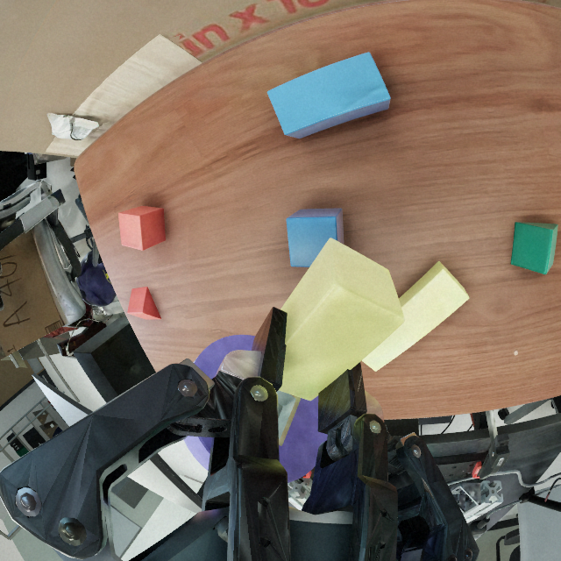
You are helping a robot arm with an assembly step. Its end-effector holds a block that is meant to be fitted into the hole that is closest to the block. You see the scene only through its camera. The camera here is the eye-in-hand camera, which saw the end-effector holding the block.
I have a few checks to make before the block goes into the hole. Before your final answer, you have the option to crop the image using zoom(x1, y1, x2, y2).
zoom(170, 210, 490, 530)
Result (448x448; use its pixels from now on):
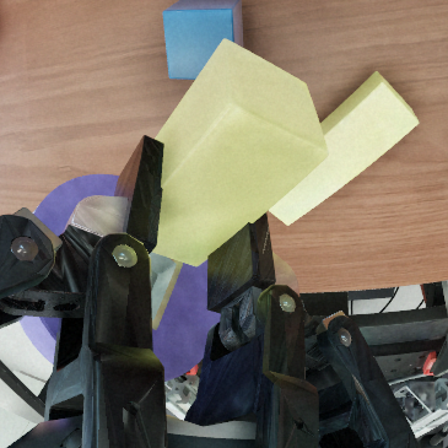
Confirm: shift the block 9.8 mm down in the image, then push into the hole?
No. Tilt the block's back end 5 degrees down in the image and 6 degrees away from the camera, pivoting on its leading end. Roll it 16 degrees clockwise, as seen from its back end. Then make that move, and push it straight in.
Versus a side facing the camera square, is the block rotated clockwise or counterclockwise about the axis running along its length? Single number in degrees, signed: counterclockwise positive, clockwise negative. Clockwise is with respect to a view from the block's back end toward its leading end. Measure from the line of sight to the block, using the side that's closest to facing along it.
29
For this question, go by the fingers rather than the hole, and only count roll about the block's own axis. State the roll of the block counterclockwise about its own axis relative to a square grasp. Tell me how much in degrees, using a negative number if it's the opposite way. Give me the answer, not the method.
1
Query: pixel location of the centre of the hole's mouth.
[136, 270]
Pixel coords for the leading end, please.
[162, 218]
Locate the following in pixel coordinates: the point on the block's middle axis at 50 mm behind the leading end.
[252, 119]
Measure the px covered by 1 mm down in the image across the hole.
2.6
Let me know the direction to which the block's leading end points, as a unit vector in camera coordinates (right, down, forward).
[-0.44, 0.69, 0.58]
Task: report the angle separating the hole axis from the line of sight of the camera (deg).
39 degrees
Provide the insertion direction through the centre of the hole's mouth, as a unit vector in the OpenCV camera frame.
[-0.56, 0.64, 0.53]
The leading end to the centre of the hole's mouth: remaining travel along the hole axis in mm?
27.6 mm
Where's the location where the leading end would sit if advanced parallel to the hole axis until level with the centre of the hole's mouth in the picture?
[121, 249]
